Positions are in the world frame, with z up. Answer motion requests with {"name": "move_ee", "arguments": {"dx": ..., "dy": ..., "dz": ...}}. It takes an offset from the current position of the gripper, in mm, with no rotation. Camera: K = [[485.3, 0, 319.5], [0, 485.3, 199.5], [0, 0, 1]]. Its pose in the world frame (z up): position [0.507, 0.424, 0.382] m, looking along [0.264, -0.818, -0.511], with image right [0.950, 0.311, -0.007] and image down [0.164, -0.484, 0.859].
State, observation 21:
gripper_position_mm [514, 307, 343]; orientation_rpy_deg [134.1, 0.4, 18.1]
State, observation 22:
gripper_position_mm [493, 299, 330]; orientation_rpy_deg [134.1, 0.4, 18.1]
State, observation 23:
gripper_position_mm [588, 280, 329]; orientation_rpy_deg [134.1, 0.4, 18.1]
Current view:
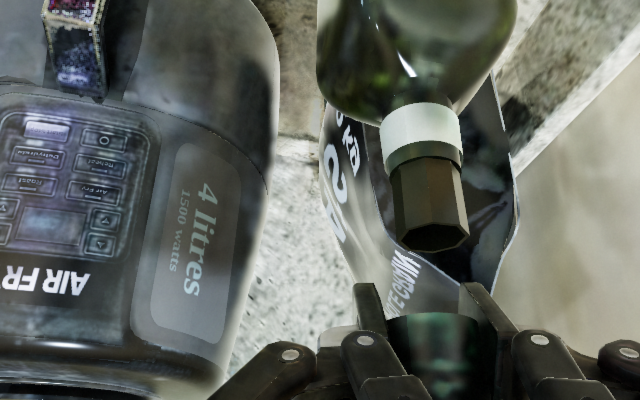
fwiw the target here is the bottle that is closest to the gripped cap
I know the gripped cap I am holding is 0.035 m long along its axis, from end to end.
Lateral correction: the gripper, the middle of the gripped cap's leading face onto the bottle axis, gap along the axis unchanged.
{"name": "move_ee", "arguments": {"dx": 10, "dy": -5, "dz": 0}}

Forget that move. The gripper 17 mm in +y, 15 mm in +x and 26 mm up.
{"name": "move_ee", "arguments": {"dx": 15, "dy": 17, "dz": 26}}

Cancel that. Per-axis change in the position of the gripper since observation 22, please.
[95, -19, -1]
